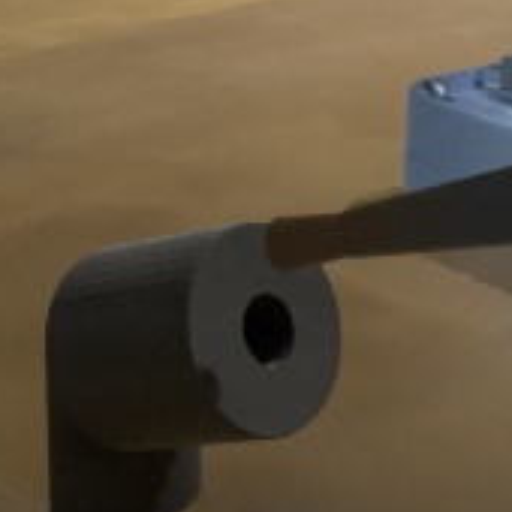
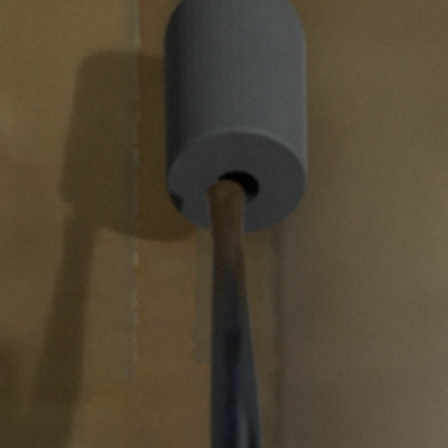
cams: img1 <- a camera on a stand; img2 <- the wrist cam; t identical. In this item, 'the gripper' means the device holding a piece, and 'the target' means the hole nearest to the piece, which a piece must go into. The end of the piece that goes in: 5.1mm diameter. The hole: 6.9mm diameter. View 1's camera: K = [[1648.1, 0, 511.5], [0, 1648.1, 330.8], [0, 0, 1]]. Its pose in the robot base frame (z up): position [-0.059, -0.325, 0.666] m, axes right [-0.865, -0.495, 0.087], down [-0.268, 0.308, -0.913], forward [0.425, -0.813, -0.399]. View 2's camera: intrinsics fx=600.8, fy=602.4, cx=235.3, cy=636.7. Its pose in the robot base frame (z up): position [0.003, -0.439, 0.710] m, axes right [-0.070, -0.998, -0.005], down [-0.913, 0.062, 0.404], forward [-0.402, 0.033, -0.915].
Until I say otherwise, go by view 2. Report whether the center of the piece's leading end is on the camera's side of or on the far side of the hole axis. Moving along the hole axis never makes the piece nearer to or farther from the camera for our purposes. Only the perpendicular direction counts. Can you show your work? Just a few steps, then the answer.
View 2: leading end at (224, 194), hole at (236, 188)
View 1: leading end at (284, 245), hole at (268, 329)
Let g be the gap along the axis, d the offset away from view 2's camera, and s the offset to the right in view 2
s ≈ -1.6 mm
In view 2 it looks 0.5 mm out along the axis: 0.81 g + 0.59 d + 0.01 s = 0.5
In view 1 it looks -7.4 mm across the axis (down is positive): 0.98 d - 0.2 s = -7.4
Solving: g = 6.4 mm, d = -7.9 mm
So: Camera's side

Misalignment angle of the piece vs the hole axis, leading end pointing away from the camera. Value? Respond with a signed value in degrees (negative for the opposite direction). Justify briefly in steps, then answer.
If it were straight, the piece would be seen about 54° from end-on
It's seen about 55° from end-on
Its rear end leans 55 - 54 = 1° away from the camera, so its leading end points towards the camera
So: -1

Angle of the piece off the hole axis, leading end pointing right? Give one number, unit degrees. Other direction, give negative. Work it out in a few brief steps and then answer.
Leading end at (224, 194)
20 mm back along its center line: (229, 343)
If it were straight, that would be at (227, 343)
The difference has a component of 1.6 px right
At about 7.35 px/mm, that's 1.6 / 7.35 = 0.2 mm
Its rear end leans asin(0.2 / 20) = 1° that way, so its leading end points left
So: -1
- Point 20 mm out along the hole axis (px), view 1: (433, 307)
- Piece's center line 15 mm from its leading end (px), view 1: (413, 223)
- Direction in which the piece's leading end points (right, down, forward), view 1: [-0.81, 0.09, 0.57]
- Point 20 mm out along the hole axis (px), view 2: (238, 324)
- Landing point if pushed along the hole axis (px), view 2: (224, 146)
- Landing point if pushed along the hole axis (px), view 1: (234, 253)
